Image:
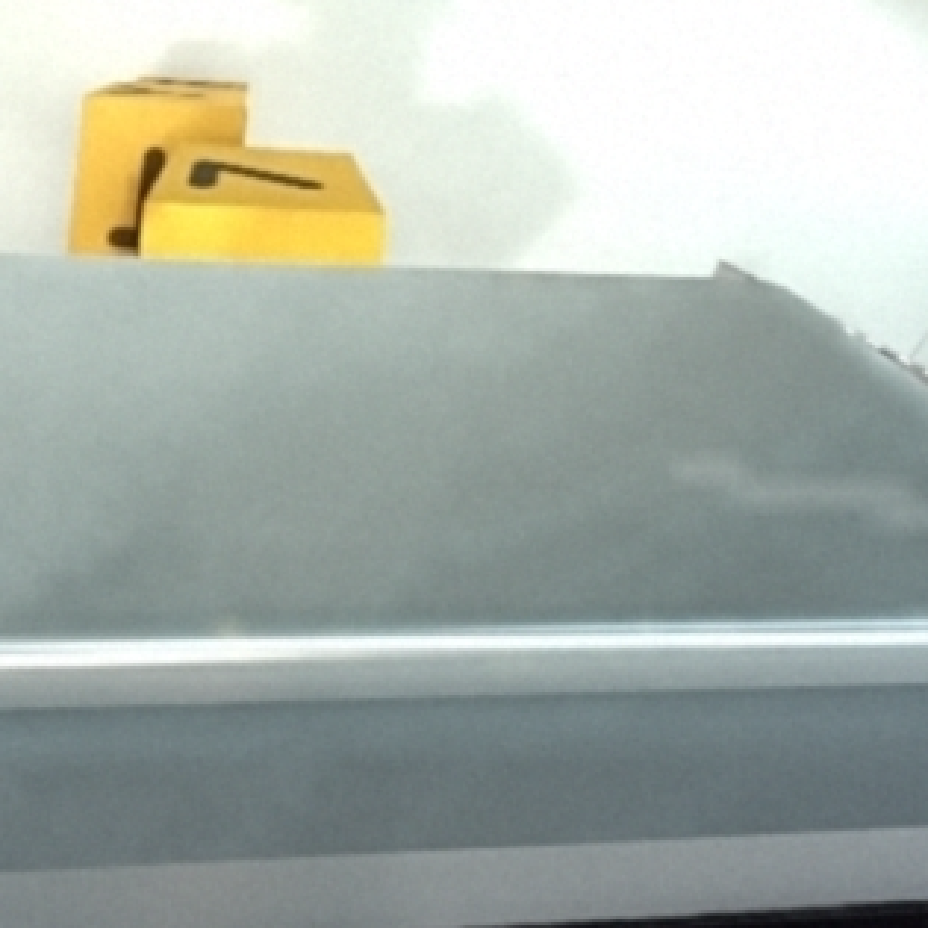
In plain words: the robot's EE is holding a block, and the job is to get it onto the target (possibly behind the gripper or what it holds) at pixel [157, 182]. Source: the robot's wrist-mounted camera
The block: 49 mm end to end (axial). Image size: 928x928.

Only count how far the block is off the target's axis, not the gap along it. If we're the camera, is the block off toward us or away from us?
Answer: away from us
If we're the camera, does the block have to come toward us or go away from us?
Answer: toward us
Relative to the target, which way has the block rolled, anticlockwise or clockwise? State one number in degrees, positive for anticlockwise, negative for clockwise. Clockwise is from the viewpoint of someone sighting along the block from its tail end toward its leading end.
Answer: 1
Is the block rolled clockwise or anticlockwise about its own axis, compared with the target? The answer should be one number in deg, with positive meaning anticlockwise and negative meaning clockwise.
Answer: 1
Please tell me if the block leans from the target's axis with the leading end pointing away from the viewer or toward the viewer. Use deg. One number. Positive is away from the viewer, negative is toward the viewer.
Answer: -3
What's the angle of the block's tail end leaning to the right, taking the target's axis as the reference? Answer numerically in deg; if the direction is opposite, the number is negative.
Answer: -1
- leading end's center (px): x=258, y=235
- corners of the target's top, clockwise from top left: x=83, y=94, x=246, y=107, x=231, y=269, x=64, y=260
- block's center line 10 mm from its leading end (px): x=258, y=249
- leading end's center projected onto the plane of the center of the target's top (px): x=257, y=216
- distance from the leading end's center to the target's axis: 32.6 mm
